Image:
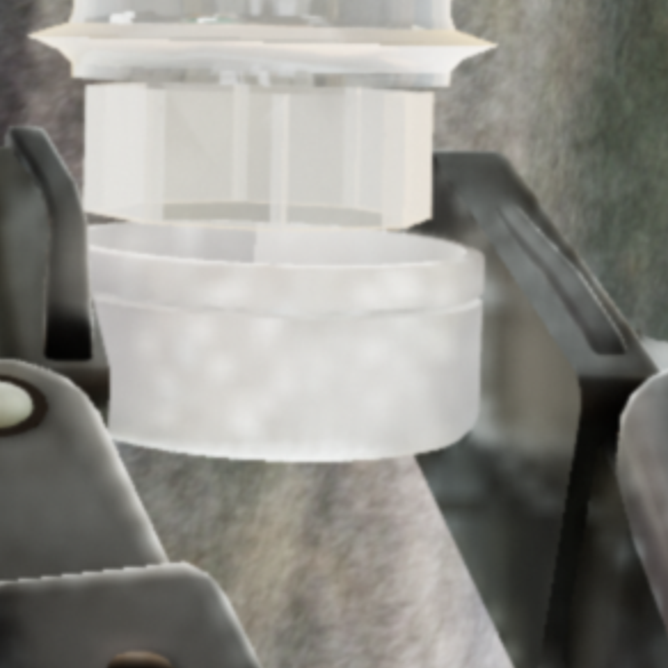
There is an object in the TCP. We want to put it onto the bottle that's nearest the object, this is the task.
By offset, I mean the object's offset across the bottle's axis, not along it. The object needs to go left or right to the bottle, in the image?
Left
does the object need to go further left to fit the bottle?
yes
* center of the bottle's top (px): [258, 215]
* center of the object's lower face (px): [267, 241]
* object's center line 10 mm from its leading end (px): [263, 390]
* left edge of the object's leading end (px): [56, 233]
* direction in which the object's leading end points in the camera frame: [0.03, -1.00, 0.01]
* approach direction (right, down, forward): [0.02, -1.00, 0.02]
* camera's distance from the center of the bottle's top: 15.7 cm
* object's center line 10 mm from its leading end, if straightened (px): [264, 390]
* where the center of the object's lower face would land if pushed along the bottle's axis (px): [268, 215]
